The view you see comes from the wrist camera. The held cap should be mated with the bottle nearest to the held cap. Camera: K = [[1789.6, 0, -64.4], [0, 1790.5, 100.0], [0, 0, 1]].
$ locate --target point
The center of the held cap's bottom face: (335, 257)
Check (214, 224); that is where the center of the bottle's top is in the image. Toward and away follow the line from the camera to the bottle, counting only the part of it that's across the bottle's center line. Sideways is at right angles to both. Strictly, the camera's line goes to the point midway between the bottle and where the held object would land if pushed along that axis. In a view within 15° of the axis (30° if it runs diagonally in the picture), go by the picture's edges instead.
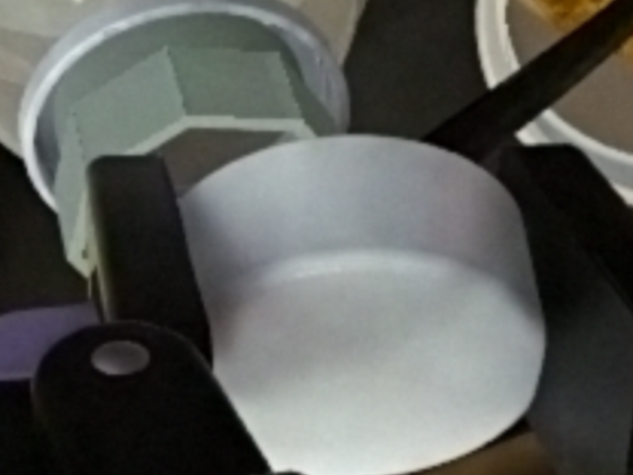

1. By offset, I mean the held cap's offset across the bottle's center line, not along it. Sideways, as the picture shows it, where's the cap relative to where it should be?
Too far right

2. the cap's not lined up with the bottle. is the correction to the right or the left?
to the left

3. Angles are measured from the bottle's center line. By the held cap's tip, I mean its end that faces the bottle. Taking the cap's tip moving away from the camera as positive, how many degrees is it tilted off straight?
-3°

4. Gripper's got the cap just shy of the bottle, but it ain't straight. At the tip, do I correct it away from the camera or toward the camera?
Away

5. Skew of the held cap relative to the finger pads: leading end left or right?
Right
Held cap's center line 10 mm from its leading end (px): (346, 346)
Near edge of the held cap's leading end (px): (296, 138)
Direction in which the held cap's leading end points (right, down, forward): [0.06, -0.72, 0.69]
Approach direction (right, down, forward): [-0.10, -0.64, 0.77]

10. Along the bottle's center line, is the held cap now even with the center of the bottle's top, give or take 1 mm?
No
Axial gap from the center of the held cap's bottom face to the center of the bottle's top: 7.8 mm
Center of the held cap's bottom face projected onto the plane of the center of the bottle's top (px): (313, 200)
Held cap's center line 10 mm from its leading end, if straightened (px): (366, 337)
